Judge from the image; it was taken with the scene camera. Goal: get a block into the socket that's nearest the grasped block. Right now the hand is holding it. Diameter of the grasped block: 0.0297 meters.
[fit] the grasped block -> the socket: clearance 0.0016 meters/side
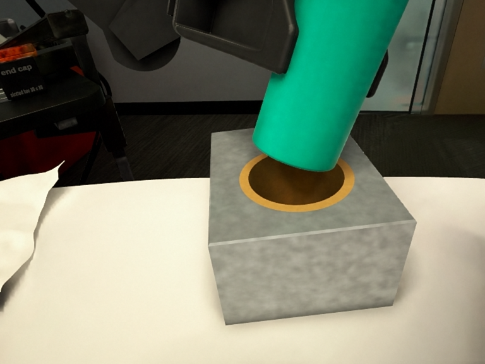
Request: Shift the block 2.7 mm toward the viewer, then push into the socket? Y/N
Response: No. Tilt the block's back end 19.9° to the left and 11.7° toward the viewer, pivoting on its leading end. Then make that move, and slide it straight in.
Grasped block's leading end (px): (292, 151)
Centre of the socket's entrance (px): (295, 174)
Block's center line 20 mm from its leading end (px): (314, 94)
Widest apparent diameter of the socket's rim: 96 px
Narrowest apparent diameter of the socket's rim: 54 px
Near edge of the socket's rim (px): (295, 205)
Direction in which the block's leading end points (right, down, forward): [-0.27, 0.86, 0.43]
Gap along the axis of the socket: 7.7 mm
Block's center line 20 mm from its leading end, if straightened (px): (292, 95)
